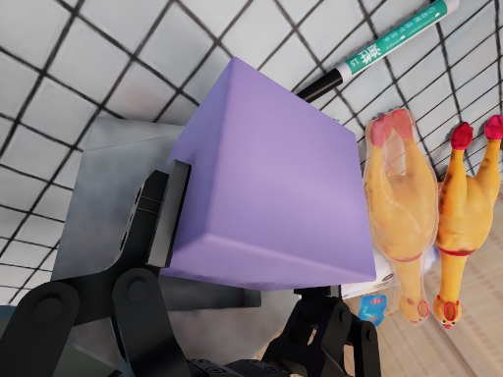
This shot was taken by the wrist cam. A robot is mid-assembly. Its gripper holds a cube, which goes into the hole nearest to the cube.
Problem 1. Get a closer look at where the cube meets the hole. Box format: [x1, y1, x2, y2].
[100, 77, 400, 377]
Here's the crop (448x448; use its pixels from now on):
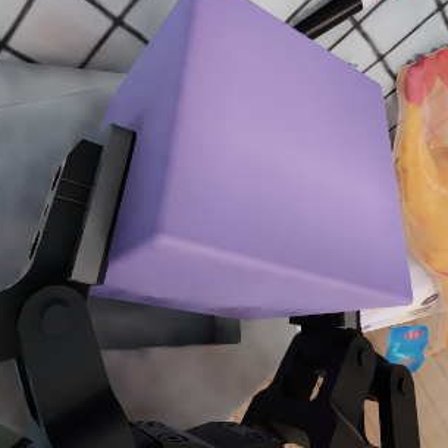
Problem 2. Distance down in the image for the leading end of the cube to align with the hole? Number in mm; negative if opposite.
8.3
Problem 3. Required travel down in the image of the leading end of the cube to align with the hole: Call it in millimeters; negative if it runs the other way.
8.3
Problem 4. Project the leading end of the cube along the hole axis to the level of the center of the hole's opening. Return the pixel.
[168, 216]
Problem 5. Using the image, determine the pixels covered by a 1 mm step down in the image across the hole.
2.6
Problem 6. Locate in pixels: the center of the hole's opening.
[159, 244]
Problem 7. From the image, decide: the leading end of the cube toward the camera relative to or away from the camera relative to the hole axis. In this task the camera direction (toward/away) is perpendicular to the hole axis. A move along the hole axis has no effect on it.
away
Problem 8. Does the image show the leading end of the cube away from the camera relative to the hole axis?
yes
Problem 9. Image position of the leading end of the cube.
[177, 211]
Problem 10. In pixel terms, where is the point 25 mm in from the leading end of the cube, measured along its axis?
[211, 191]
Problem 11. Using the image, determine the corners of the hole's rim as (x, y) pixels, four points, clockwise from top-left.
[72, 138], [233, 174], [241, 343], [43, 355]
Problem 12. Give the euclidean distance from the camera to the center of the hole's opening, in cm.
15.2 cm
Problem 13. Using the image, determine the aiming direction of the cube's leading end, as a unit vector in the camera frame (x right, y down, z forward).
[-0.56, 0.36, 0.75]
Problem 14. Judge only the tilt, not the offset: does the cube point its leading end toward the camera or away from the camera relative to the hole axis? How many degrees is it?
0°
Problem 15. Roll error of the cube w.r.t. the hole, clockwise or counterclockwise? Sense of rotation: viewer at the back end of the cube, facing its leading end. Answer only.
clockwise
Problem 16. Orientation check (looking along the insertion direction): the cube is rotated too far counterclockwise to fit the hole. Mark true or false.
False
